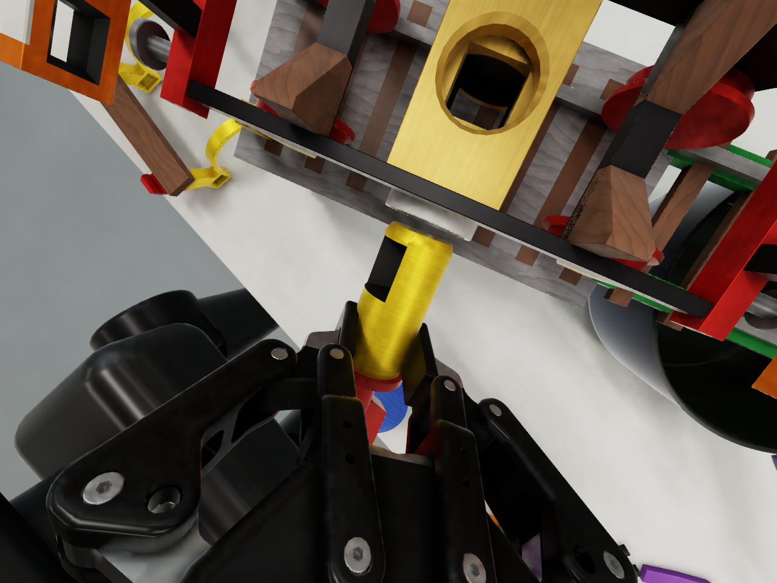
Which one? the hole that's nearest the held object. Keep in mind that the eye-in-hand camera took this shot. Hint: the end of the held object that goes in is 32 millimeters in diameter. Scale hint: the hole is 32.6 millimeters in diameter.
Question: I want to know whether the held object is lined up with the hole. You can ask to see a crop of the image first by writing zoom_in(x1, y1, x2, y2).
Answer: zoom_in(240, 210, 510, 480)
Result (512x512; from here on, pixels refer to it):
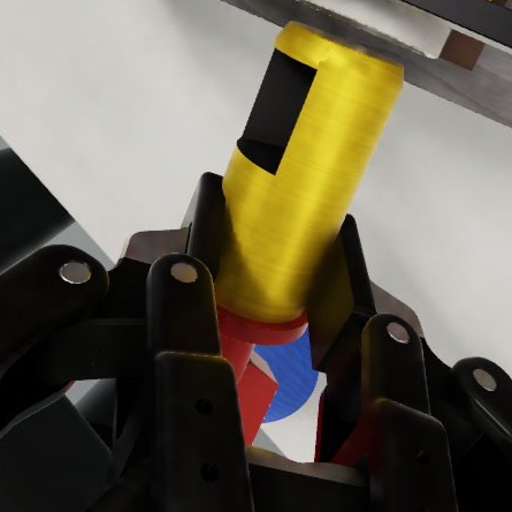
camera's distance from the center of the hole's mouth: 13.9 cm
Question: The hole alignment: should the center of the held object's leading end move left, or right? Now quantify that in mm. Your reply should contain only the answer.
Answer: 0.0 mm
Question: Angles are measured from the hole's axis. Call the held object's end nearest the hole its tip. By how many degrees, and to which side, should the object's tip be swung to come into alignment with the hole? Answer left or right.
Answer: 1.6 degrees, right
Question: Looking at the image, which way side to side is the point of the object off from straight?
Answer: Left
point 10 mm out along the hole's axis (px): [338, 62]
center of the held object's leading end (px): [347, 43]
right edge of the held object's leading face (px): [406, 67]
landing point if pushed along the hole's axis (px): [355, 22]
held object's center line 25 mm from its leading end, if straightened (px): [304, 139]
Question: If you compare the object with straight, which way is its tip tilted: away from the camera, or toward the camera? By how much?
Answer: Toward the camera, 2.0 degrees
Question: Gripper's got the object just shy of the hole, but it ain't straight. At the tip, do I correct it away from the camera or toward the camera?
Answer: Away
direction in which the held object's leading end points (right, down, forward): [0.36, -0.89, -0.27]
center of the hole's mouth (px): [356, 23]
